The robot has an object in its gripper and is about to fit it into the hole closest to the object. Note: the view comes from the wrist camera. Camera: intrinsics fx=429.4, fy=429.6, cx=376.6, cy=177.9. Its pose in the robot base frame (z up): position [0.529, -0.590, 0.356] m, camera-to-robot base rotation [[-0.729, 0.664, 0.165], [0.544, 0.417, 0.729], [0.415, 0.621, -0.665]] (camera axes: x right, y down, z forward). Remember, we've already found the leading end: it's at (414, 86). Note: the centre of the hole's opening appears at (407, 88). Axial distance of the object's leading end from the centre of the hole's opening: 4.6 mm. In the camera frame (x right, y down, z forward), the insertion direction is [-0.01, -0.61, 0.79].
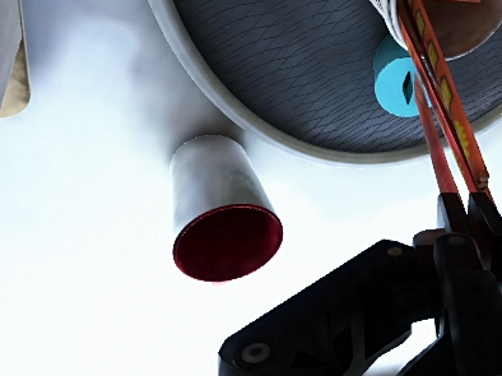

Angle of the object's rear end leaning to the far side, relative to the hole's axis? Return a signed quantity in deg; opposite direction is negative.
-9

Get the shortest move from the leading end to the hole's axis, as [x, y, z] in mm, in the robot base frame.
[6.3, 0.3, -1.8]

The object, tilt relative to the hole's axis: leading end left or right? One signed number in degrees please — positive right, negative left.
-2

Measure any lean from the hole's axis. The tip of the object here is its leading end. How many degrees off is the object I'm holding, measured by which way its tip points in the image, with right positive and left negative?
-2°

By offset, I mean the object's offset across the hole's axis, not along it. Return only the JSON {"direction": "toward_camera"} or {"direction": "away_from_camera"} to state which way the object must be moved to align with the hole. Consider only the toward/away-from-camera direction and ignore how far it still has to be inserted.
{"direction": "away_from_camera"}

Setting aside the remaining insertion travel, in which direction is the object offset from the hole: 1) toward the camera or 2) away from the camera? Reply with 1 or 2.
1

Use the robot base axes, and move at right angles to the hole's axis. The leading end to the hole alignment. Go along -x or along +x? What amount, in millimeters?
+x, 6.3 mm

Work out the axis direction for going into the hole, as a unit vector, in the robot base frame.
[-0.27, 0.32, -0.91]

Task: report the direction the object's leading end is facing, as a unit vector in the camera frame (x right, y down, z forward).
[-0.01, -0.48, 0.88]

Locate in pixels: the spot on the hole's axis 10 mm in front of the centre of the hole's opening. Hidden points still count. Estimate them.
(408, 93)

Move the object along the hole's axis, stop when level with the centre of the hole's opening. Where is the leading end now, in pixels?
(414, 83)
